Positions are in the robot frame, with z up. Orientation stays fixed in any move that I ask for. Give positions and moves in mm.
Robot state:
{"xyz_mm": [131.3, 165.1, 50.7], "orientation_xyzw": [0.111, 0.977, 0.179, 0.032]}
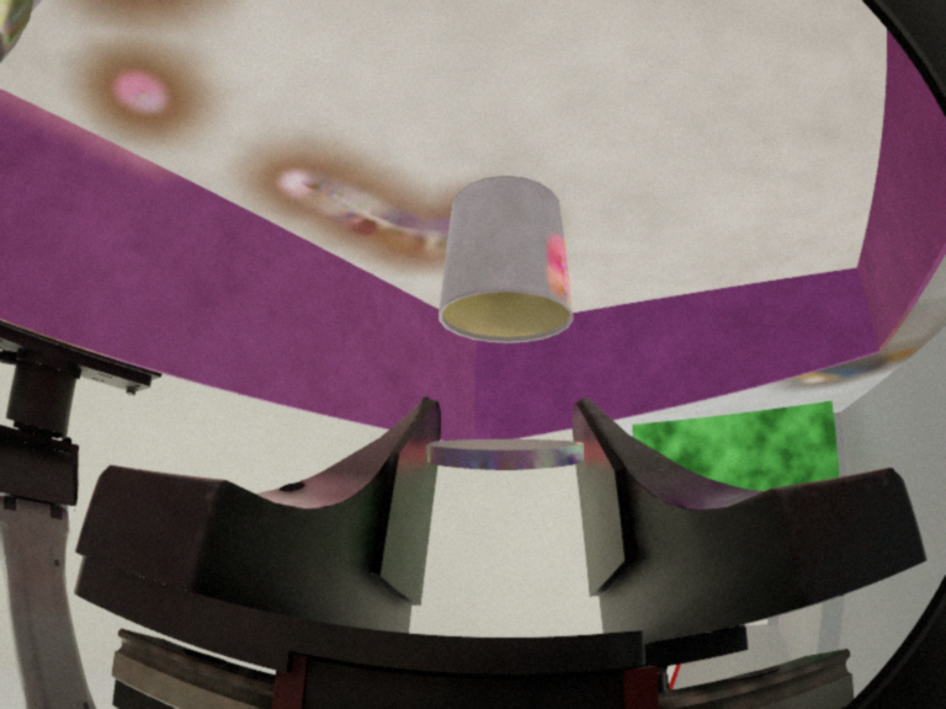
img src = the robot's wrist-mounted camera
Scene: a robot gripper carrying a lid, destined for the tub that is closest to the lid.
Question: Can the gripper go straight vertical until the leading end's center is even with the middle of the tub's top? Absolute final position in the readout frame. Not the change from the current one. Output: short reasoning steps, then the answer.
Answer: Now at [131.3, 165.1, 50.7]
Move by [0.0, 0.0, -39.9]
x: 131.3 + 0.0 = 131.3
y: 165.1 + 0.0 = 165.1
z: 50.7 - 39.9 = 10.8
So: [131.3, 165.1, 10.8]
